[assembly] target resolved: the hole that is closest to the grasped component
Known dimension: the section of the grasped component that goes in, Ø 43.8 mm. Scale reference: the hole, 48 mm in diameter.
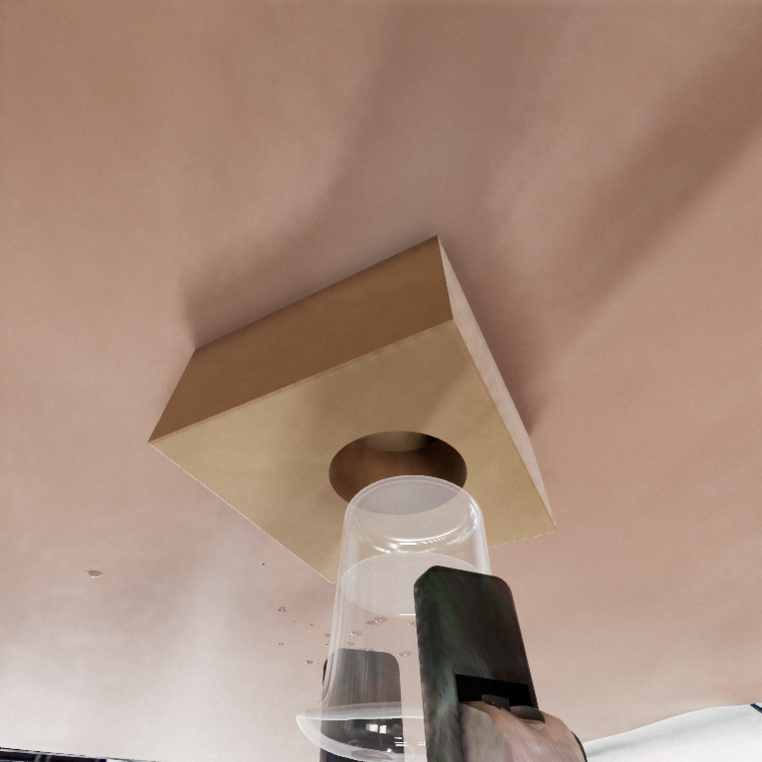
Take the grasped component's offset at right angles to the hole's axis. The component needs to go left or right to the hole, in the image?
Left
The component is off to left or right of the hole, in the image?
Right
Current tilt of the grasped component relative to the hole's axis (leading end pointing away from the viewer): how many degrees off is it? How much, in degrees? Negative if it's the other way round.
1
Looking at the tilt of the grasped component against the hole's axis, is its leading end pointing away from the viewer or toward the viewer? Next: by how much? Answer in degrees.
1 degree away
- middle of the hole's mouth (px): (397, 477)
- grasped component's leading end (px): (413, 510)
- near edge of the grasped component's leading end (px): (412, 471)
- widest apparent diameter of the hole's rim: 138 px
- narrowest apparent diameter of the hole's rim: 83 px
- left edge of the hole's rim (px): (329, 478)
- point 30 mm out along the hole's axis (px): (399, 559)
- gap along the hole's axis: 14 mm
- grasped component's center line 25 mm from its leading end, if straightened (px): (416, 587)
